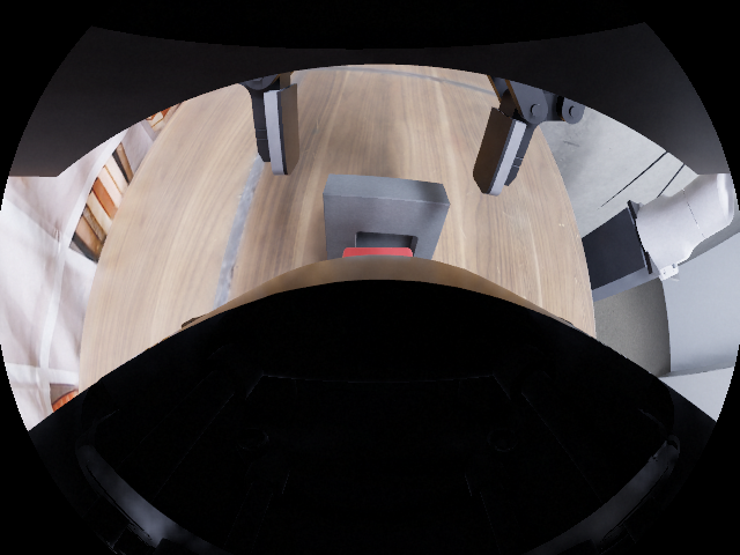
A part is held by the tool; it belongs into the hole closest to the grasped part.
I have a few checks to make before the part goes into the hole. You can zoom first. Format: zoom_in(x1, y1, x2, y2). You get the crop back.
zoom_in(310, 170, 480, 340)
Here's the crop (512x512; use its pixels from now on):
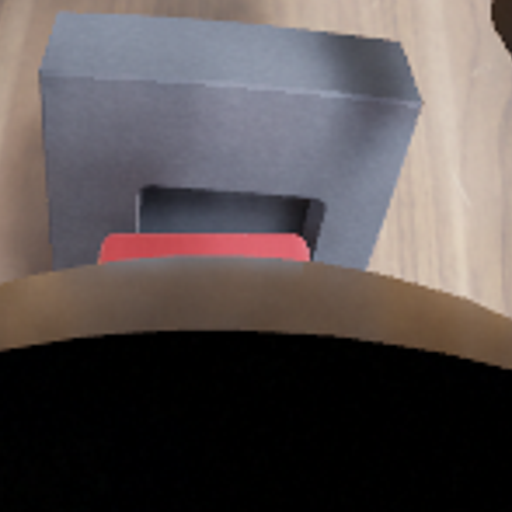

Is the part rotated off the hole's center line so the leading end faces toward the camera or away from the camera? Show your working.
Leading end at (203, 302)
10 mm back along its center line: (203, 334)
If it were straight, that would be at (203, 338)
The difference has a component of 3.1 px toward the camera
At about 2.92 px/mm, that's 3.1 / 2.92 = 1.1 mm
Its back end leans asin(1.1 / 10) = 6° that way, so its leading end points away from the camera
Final answer: Away

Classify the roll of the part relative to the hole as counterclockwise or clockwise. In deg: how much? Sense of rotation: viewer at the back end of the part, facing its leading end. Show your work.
Across its leading end, its midline runs from (111, 301) to (295, 302)
Matched to the hole, that would run from (111, 296) to (294, 308)
So it's rolled about 5° counterclockwise
Final answer: 5 degrees counterclockwise

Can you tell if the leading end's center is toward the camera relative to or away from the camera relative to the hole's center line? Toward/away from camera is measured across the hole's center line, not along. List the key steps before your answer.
Leading end at (203, 302), hole at (224, 257)
Gap along the axis ≈ 25.7 mm
Pushed straight in, it lands at (204, 221)
Its miss has a component of 36.4 px toward the camera
Scale that way ≈ 2.85 px/mm
Offset = 36.4 / 2.85 = 12.8 mm
Final answer: Toward

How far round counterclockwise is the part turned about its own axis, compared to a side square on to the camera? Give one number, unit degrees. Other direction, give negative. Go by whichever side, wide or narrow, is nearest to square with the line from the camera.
-1

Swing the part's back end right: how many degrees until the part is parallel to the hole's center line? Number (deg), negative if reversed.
-1

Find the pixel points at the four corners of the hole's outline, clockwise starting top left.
(137, 184), (328, 199), (295, 319), (133, 309)

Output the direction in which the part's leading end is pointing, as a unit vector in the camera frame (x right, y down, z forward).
[0.02, -0.71, 0.71]

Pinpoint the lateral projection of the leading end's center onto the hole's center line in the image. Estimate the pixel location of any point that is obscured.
(224, 337)
